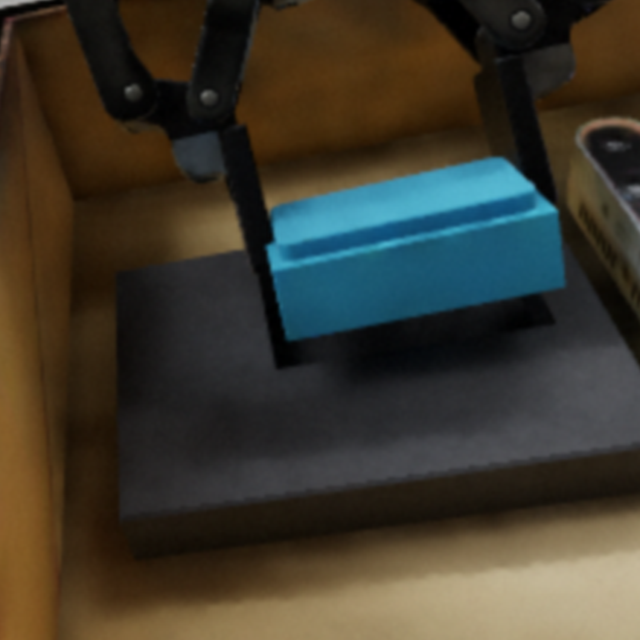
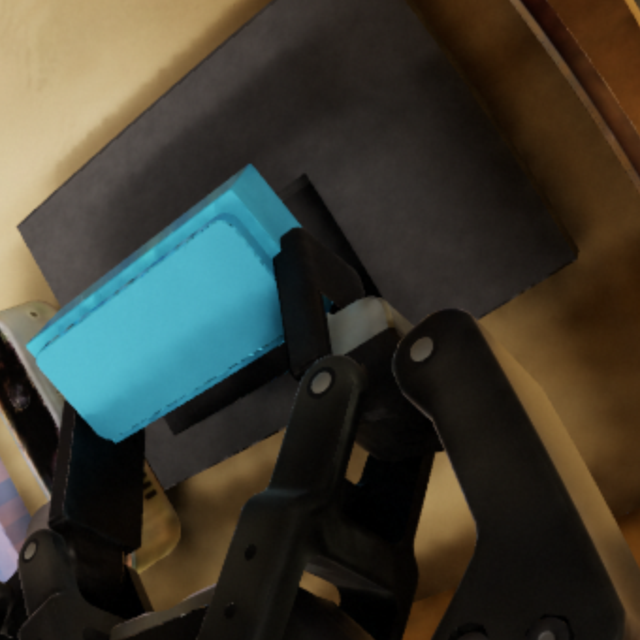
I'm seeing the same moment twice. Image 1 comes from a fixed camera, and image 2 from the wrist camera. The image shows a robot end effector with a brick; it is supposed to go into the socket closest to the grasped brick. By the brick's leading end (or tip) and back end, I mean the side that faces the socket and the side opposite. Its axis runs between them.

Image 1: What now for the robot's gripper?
Tilt the brick's back end 6° to the right and 18° nearer to the camera, pivoting on its leading end. Shift the brick 3.2 mm to the left and 8.3 mm further from the camera. Then guide it straight in.
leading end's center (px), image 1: x=408, y=286
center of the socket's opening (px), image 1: x=395, y=296
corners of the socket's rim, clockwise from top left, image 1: x=257, y=273, x=506, y=228, x=556, y=323, x=275, y=369
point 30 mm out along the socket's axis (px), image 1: x=390, y=210
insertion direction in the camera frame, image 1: [0.24, 0.74, 0.63]
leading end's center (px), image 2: x=190, y=294
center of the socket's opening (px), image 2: x=236, y=314
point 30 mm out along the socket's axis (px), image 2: x=174, y=340
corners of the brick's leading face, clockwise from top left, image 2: x=58, y=311, x=250, y=162, x=340, y=275, x=138, y=404
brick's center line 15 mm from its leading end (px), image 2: x=171, y=323
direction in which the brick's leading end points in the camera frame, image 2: [0.35, -0.40, 0.85]
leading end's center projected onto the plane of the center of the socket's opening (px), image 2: x=213, y=286
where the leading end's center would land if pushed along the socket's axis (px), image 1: x=409, y=319
